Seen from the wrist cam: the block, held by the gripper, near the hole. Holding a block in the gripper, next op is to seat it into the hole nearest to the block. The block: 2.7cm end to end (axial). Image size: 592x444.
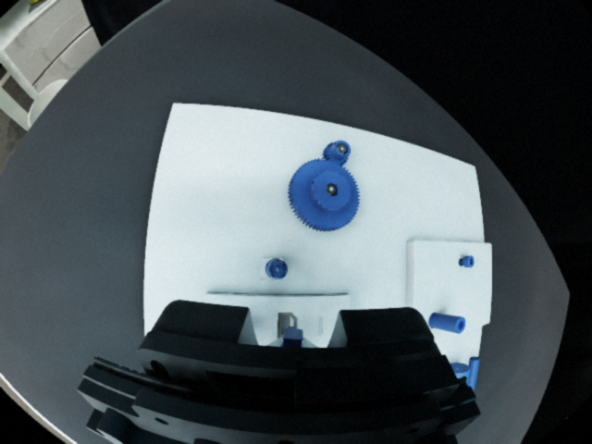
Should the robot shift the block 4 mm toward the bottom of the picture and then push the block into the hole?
No. That move goes the wrong way. Tilt the block's rear end 15.2° right and 6.8° toward the top of the picture, pivoting on its leading end. Move the block 4 mm toward the top of the picture. Then slide it straight in.
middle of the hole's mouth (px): (287, 327)
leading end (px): (292, 336)
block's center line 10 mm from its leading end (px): (292, 342)
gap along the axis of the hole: 15 mm
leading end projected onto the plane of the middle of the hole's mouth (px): (288, 331)
